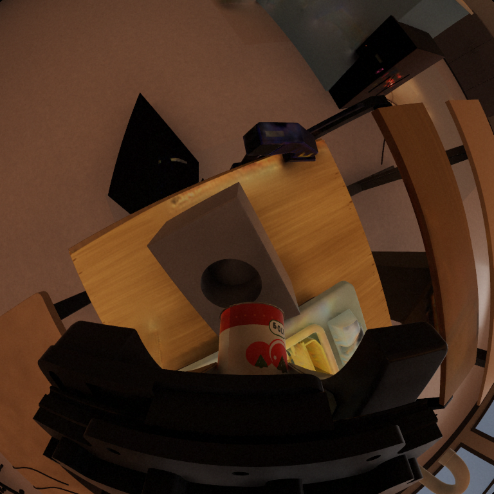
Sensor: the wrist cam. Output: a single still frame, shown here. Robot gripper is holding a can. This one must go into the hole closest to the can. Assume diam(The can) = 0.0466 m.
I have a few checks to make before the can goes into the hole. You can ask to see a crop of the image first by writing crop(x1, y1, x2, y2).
crop(150, 220, 350, 420)
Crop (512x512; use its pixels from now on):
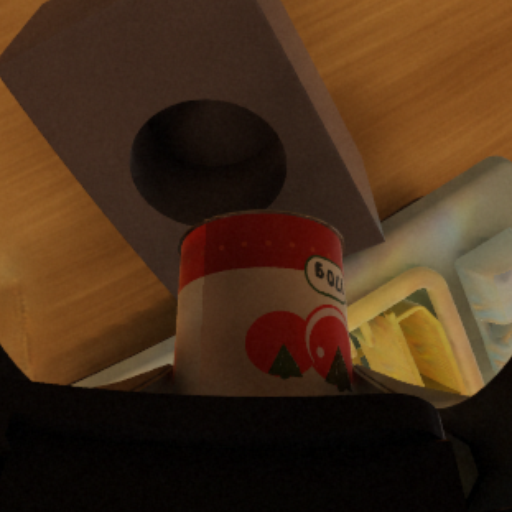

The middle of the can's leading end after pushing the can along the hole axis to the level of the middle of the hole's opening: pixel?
[259, 196]

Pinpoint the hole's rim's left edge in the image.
[129, 165]

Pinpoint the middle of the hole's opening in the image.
[207, 168]

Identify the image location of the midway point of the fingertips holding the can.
[258, 379]

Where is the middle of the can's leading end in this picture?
[261, 251]

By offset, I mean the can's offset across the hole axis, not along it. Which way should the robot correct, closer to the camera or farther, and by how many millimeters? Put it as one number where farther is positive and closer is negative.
-10.4 mm

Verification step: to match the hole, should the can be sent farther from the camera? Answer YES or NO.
NO

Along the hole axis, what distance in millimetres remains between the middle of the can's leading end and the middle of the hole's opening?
25.3 mm

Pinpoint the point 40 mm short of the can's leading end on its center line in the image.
[262, 389]

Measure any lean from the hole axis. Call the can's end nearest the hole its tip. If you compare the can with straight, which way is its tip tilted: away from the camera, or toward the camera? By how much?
Toward the camera, 19 degrees

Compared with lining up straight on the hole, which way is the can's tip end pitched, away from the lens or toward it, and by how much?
Toward the lens, 19°

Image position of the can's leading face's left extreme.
[177, 249]

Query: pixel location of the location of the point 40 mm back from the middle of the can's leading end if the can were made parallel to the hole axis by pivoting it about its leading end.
[265, 367]

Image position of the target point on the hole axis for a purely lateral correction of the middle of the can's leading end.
[203, 222]

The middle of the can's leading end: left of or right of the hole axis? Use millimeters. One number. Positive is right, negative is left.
+16.0
